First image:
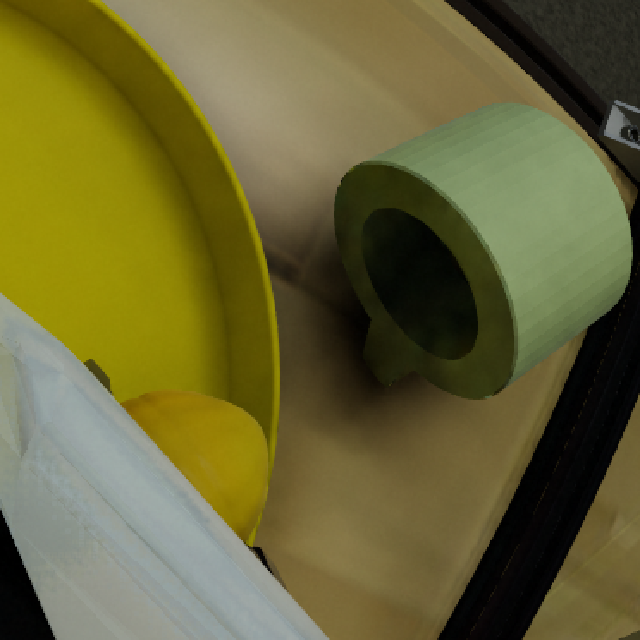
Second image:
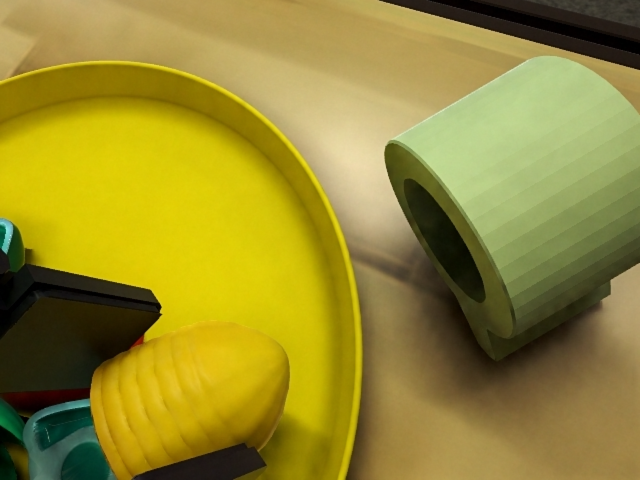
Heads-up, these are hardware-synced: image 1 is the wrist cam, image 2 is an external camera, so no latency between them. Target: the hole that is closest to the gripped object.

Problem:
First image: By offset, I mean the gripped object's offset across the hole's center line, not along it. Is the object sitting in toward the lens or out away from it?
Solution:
in
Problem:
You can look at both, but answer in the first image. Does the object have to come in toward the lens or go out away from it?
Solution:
out
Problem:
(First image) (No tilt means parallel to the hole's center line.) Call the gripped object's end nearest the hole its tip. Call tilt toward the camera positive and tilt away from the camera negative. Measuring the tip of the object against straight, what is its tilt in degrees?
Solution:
-3°
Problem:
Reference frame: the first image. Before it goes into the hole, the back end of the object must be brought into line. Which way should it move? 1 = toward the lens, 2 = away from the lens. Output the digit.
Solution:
2
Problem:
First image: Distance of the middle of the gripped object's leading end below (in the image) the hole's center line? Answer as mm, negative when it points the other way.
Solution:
7.6
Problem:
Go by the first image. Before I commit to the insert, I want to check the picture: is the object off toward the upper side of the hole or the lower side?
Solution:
It's off toward the lower side in the picture.
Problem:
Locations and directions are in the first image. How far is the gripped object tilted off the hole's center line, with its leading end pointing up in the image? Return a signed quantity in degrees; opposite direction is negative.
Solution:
1
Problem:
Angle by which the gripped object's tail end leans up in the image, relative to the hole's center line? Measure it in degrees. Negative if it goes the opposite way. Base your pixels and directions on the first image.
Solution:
-1
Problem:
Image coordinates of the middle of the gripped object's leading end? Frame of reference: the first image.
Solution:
(257, 426)
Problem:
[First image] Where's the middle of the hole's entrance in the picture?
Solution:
(416, 285)
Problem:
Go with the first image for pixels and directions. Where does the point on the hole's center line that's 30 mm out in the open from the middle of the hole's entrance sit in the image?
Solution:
(315, 347)
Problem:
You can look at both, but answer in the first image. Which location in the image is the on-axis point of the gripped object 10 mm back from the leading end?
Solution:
(217, 452)
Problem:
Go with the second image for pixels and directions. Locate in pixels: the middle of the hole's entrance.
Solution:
(441, 240)
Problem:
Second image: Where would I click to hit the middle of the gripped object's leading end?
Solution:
(284, 352)
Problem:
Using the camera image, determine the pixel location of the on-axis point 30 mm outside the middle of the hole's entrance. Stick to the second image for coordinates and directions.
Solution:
(347, 295)
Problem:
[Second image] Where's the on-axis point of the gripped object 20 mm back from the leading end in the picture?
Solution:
(216, 391)
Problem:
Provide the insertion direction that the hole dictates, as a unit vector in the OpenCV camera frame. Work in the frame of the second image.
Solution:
[0.86, -0.50, 0.01]
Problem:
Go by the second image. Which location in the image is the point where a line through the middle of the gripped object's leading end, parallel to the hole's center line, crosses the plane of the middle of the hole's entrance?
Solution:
(455, 251)
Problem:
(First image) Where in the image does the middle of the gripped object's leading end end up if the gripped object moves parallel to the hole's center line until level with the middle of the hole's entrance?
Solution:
(441, 309)
